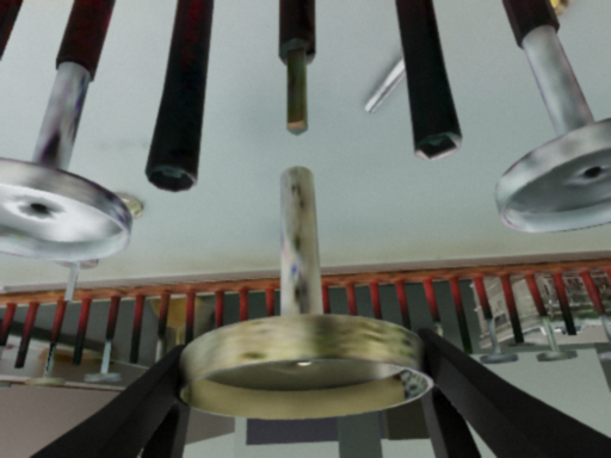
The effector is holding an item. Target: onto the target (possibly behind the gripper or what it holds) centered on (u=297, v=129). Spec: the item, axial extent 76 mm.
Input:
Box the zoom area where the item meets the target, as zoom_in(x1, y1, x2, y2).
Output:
zoom_in(220, 120, 390, 290)
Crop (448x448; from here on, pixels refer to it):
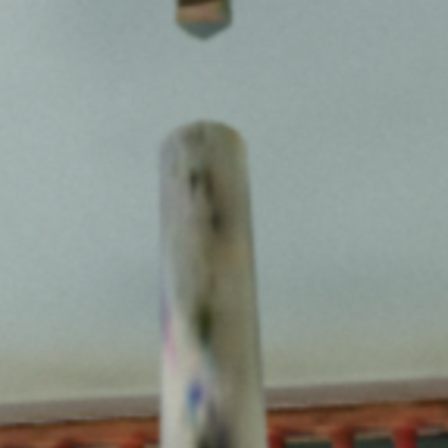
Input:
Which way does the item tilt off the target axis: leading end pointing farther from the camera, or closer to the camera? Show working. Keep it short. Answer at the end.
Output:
If it were straight, the item would be seen about 58° from end-on
It's seen about 48° from end-on
Its back end leans 58 - 48 = 10° closer to the camera, so its leading end points farther from the camera
Final answer: farther
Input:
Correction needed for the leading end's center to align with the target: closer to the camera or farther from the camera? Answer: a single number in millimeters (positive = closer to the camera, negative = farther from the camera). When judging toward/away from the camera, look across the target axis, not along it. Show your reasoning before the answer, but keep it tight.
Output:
Leading end at (203, 152), target at (204, 22)
Gap along the axis ≈ 20.0 mm
Pushed straight on, it lands at (198, 36)
Its miss has a component of 13.5 px farther from the camera
Scale that way ≈ 4.38 px/mm
Offset = 13.5 / 4.38 = 3.1 mm
Final answer: 3.1
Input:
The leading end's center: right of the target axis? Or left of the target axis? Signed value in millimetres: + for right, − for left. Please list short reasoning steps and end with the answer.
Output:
Leading end at (203, 152), target at (204, 22)
Gap along the axis ≈ 20.0 mm
Pushed straight on, it lands at (198, 36)
Its miss has a component of 6.1 px left
Scale that way ≈ 6.78 px/mm
Offset = 6.1 / 6.78 = 0.9 mm
Final answer: -0.9
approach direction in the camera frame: [-0.04, -0.91, 0.42]
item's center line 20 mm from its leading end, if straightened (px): (208, 281)
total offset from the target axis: 3.2 mm
